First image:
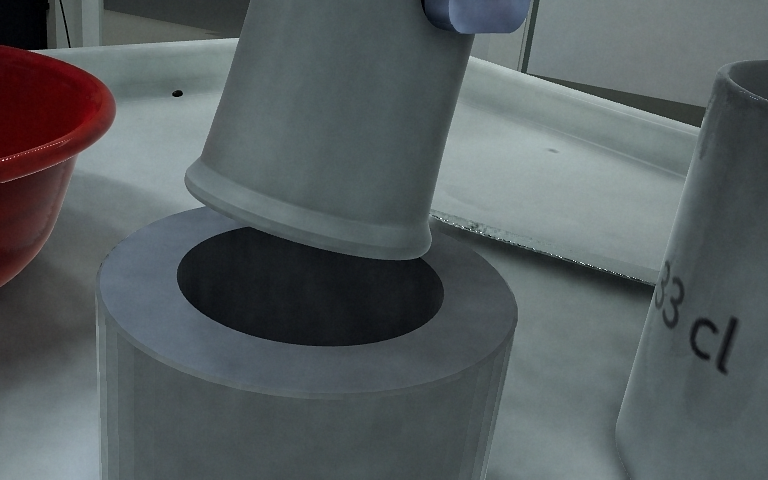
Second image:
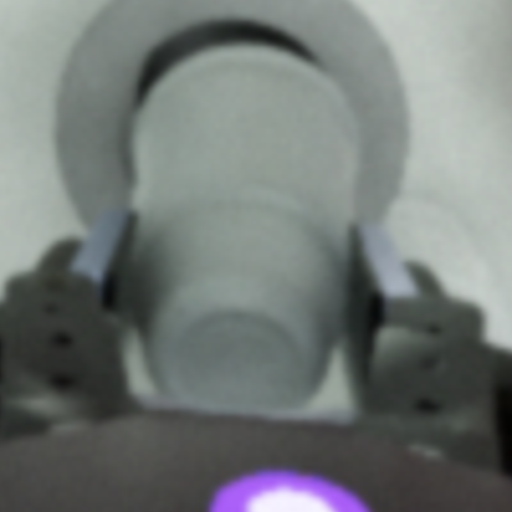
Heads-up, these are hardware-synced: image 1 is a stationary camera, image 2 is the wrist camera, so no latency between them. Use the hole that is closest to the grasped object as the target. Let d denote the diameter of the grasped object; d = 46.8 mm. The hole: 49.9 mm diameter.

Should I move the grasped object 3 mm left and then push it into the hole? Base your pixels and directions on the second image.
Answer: Not yet. Swing the grasped object's back end 15 degrees up in the image, pivoting on its leading end. Then make that move, and push it straight in.
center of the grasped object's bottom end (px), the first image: (308, 215)
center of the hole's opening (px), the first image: (312, 276)
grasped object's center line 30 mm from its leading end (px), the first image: (353, 57)
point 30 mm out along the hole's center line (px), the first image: (326, 123)
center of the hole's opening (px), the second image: (230, 133)
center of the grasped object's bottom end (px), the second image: (245, 147)
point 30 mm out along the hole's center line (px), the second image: (226, 162)
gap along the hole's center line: 11 mm
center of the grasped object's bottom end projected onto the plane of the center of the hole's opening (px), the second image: (245, 137)
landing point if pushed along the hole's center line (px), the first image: (303, 268)

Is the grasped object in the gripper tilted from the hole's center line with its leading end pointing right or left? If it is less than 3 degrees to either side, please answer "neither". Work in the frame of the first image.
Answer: left

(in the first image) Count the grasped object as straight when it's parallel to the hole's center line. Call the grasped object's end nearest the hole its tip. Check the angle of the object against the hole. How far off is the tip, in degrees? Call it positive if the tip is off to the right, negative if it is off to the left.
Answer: -11°
